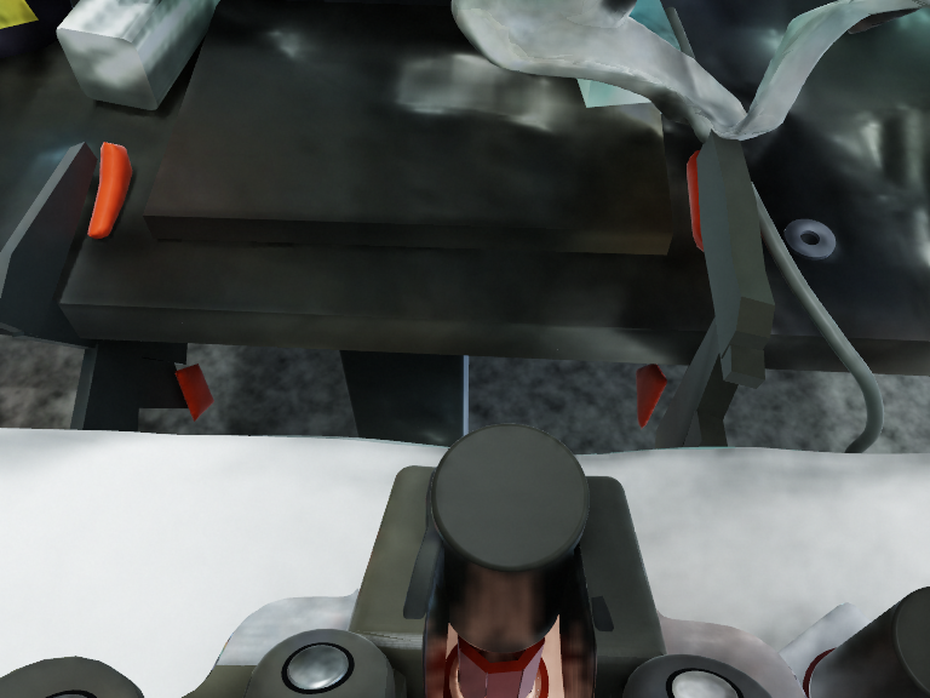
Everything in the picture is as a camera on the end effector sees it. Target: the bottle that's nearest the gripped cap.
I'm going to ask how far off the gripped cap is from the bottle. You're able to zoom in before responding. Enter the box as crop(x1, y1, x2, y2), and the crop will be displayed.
crop(260, 348, 610, 698)
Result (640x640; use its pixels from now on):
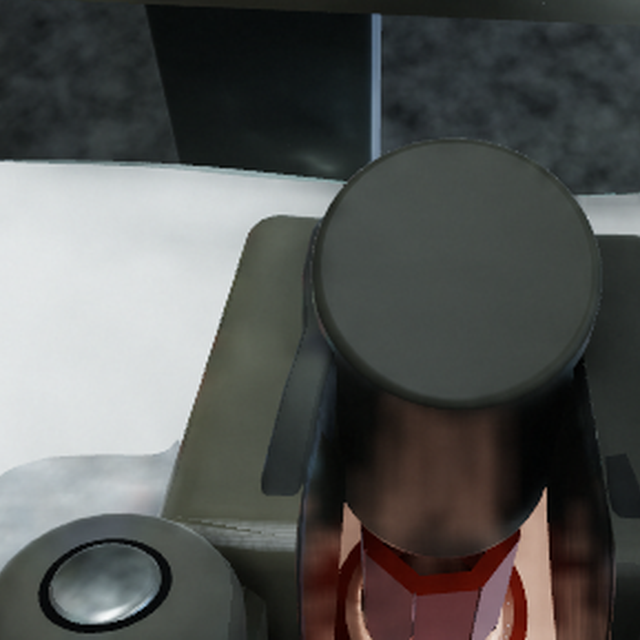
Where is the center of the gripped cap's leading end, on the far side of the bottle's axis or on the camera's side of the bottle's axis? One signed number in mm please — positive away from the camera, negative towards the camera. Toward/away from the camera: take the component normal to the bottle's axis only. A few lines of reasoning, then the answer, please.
Lower end at (440, 445), bottle at (439, 511)
Gap along the axis ≈ 2.5 mm
Pushed straight on, it lands at (440, 456)
Its miss has a component of 54.9 px away from the camera
Scale that way ≈ 13.02 px/mm
Offset = 54.9 / 13.02 = 4.2 mm
=> +4.2
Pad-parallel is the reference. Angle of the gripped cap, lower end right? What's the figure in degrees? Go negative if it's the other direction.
0
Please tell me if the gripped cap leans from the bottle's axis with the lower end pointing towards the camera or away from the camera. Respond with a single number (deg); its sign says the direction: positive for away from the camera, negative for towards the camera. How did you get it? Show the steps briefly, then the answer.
Lower end at (440, 445)
30 mm back along its center line: (453, 294)
If it were straight, that would be at (455, 286)
The difference has a component of 8.1 px towards the camera
At about 15.48 px/mm, that's 8.1 / 15.48 = 0.5 mm
Its upper end leans asin(0.5 / 30) = 1° that way, so its lower end points away from the camera
=> +1
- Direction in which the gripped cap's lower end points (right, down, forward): [0.01, 0.54, 0.84]
